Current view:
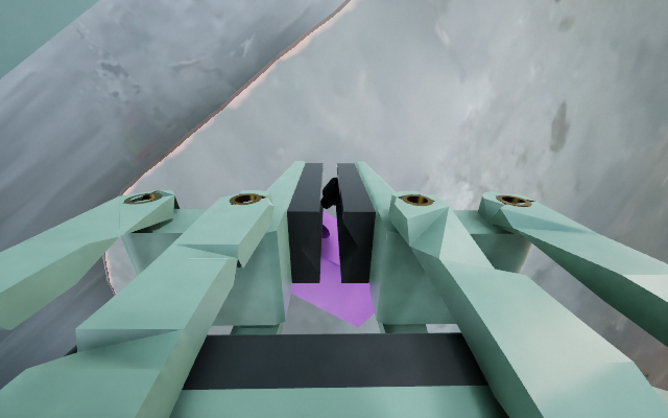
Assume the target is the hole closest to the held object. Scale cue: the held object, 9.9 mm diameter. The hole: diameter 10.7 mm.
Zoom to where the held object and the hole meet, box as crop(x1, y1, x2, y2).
crop(260, 150, 370, 260)
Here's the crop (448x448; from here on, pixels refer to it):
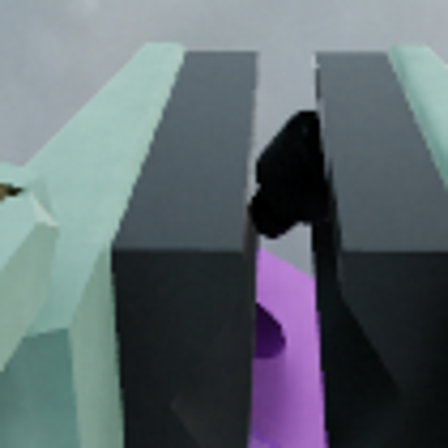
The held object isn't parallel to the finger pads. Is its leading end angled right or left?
left
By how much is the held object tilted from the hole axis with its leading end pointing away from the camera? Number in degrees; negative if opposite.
+19
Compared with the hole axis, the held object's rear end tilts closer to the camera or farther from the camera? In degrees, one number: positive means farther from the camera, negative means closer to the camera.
-19
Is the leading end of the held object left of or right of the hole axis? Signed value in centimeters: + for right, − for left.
-0.48
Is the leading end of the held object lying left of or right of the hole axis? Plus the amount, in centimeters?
0.48 cm left
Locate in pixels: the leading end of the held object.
[264, 220]
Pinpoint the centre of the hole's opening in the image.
[245, 324]
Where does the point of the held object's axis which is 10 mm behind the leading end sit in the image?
[310, 170]
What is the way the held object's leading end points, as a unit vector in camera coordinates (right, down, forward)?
[-0.49, 0.50, 0.71]
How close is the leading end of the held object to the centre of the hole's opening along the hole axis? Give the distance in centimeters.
1.26 cm
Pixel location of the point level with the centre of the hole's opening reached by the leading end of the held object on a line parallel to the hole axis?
[211, 301]
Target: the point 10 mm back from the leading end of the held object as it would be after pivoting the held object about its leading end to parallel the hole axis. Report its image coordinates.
[311, 150]
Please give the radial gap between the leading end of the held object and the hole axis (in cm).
0.48
